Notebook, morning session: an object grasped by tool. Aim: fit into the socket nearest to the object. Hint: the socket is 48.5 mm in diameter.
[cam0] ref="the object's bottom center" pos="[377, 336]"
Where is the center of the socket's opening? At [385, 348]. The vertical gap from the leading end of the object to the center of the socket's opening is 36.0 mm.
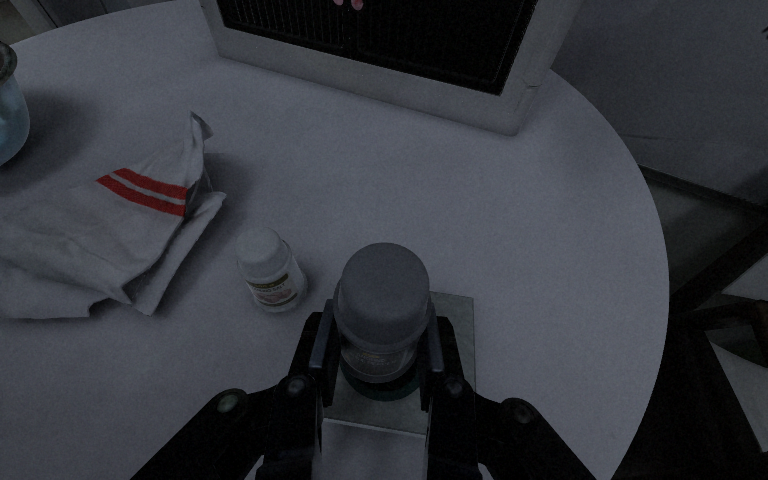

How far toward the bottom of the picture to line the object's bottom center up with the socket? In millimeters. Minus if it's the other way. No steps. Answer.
-3.2
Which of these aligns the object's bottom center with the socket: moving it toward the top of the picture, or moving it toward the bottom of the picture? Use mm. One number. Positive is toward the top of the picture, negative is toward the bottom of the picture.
3.2
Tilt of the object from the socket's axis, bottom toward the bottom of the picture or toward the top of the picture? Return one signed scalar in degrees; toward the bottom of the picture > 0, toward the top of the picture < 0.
-1
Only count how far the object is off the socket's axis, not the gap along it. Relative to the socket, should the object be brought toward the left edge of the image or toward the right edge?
It should be brought toward the right edge.
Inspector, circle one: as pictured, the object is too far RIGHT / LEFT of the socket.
Left
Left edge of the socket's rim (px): [346, 347]
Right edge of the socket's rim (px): [423, 348]
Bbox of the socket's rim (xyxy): [346, 311, 423, 391]
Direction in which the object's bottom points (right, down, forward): [-0.06, 0.55, 0.83]
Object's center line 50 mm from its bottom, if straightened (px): [382, 297]
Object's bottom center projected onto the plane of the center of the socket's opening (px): [374, 353]
